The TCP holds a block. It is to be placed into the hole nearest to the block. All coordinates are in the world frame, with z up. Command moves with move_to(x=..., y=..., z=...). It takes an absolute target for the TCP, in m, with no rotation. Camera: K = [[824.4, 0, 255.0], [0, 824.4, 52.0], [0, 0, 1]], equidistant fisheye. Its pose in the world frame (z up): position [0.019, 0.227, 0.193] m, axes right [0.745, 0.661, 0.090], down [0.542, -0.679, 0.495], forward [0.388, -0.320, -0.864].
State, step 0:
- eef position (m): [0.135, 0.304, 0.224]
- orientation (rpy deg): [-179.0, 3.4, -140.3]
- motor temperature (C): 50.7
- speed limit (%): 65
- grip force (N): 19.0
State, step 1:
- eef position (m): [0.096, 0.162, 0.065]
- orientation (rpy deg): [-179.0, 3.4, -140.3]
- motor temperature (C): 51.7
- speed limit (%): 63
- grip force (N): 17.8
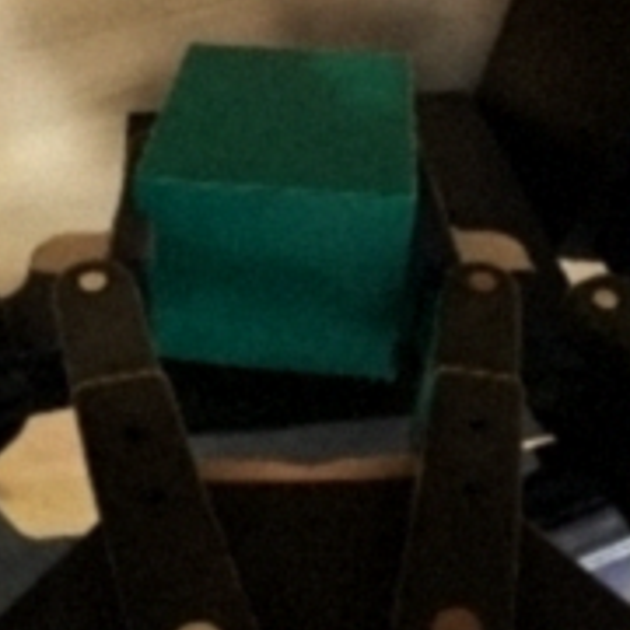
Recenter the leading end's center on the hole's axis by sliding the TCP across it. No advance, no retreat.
move_to(x=0.111, y=0.175, z=0.065)

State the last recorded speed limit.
63%
